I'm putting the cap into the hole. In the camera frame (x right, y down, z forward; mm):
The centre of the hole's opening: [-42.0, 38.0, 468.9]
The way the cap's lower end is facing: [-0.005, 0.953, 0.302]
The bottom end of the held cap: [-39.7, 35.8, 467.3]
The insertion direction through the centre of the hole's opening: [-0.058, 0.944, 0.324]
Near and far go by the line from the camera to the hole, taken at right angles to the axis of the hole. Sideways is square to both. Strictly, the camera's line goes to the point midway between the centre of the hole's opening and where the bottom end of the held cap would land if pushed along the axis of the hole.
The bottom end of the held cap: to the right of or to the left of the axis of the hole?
Right

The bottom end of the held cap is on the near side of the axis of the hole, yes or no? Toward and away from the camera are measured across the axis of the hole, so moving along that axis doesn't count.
Yes

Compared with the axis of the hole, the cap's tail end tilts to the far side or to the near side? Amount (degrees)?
Far side, 2 degrees
